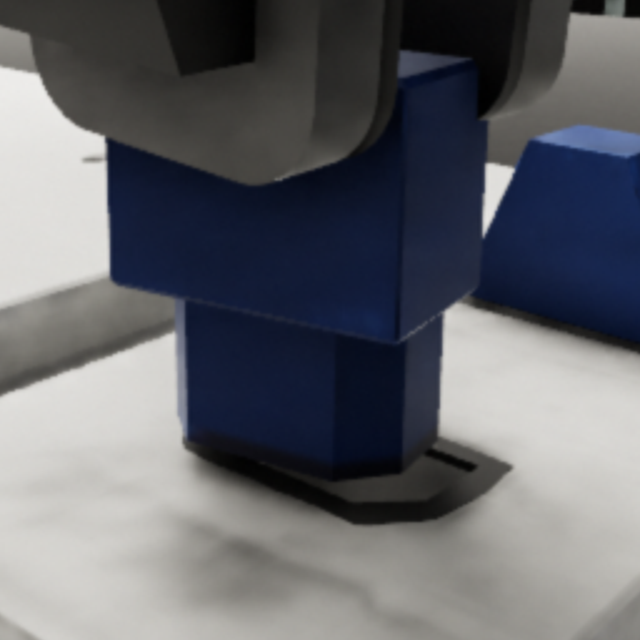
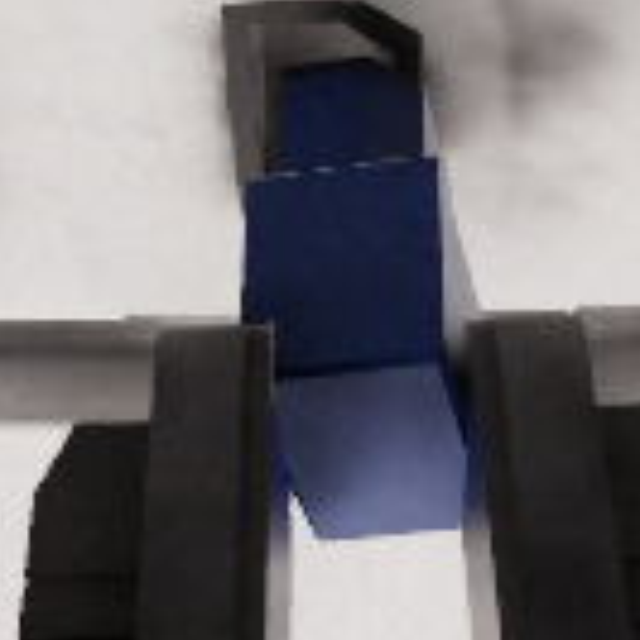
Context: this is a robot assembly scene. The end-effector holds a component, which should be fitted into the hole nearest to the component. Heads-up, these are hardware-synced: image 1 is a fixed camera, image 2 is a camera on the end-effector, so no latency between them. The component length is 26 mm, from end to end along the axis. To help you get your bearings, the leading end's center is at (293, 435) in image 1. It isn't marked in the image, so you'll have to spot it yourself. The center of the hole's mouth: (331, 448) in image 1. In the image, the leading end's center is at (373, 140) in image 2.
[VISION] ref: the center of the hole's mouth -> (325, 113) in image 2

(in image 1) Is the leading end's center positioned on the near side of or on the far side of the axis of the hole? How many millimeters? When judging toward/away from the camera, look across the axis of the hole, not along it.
Near side, 2.1 mm
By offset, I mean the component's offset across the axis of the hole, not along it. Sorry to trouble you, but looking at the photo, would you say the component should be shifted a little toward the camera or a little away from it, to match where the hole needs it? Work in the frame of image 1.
away
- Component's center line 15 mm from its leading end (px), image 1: (295, 219)
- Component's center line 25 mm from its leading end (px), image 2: (375, 451)
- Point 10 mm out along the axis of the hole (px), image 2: (324, 225)
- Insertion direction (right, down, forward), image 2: [0.01, -0.73, 0.68]
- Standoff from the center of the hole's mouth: 2.1 mm
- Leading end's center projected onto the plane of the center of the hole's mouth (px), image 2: (373, 118)
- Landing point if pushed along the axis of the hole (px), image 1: (292, 462)
